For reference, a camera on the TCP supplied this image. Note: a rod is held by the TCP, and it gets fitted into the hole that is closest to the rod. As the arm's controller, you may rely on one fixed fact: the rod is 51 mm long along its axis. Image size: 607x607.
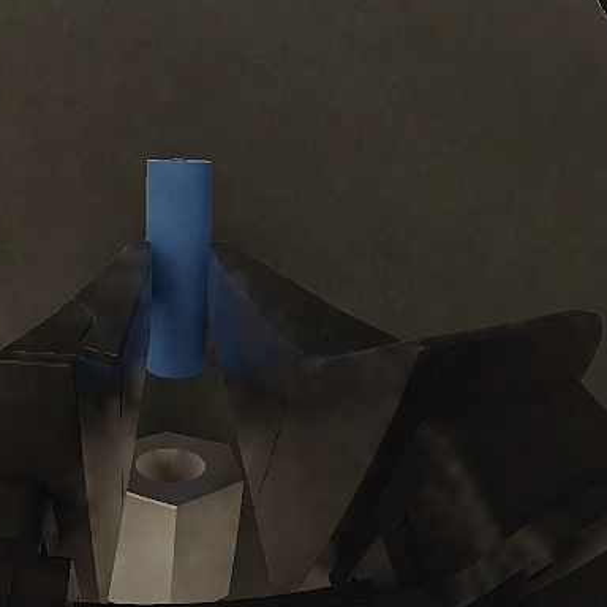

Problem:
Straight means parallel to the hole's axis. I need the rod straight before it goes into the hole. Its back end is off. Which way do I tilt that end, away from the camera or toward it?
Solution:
Away from the camera.
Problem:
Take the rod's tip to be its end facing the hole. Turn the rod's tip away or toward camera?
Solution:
toward
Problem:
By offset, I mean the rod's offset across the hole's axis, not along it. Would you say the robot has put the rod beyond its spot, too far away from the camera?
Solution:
Yes
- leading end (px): (175, 369)
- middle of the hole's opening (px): (170, 464)
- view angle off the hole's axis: 59 degrees
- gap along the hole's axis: 22.0 mm
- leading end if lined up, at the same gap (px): (174, 383)
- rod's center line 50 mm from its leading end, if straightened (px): (178, 162)
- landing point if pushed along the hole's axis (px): (172, 446)
